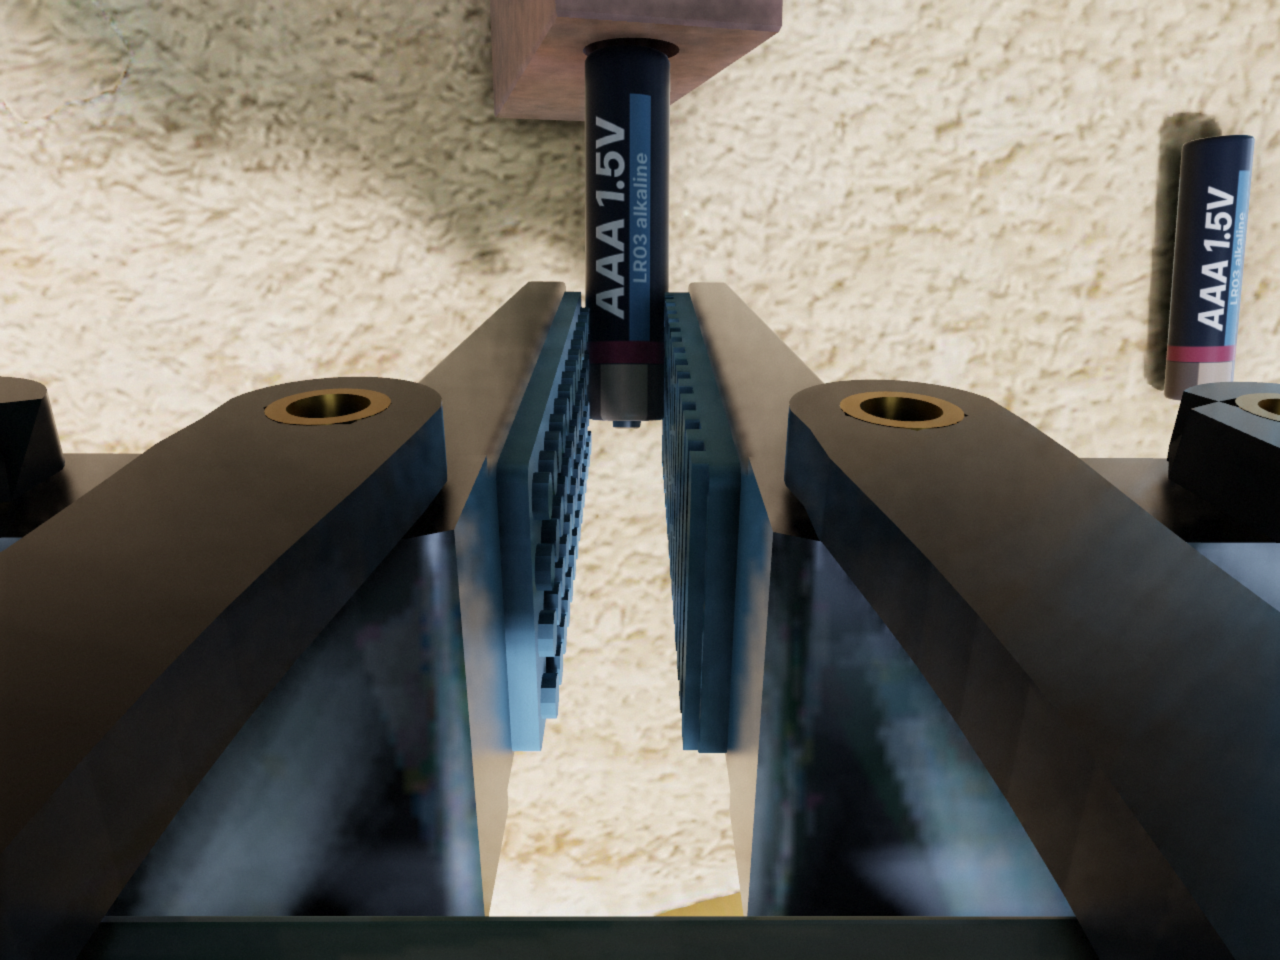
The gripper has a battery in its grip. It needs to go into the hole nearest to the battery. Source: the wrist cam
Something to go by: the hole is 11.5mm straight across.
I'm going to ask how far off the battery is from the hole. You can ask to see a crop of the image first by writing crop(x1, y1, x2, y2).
crop(330, 10, 740, 420)
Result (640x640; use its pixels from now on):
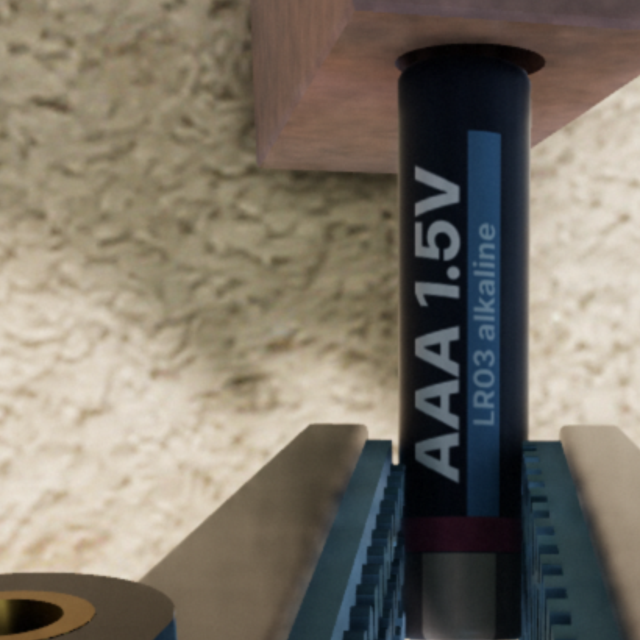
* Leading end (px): (464, 74)
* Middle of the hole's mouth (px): (470, 63)
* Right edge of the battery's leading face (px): (531, 74)
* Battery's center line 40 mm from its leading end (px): (463, 596)
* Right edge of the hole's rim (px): (545, 63)
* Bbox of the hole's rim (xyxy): [394, 43, 545, 82]
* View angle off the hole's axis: 76°
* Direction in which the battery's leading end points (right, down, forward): [0.00, -1.00, -0.10]
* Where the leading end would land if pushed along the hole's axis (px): (464, 63)
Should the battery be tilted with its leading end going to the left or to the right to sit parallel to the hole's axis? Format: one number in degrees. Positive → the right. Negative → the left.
-1
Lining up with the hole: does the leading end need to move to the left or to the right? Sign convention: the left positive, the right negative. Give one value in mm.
-0.5
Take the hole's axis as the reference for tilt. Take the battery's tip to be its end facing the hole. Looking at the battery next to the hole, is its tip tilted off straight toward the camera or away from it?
Its tip is tilted off away from the camera.
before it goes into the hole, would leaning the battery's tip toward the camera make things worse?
no
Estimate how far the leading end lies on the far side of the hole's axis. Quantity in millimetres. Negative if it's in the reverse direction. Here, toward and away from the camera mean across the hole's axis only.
-0.2
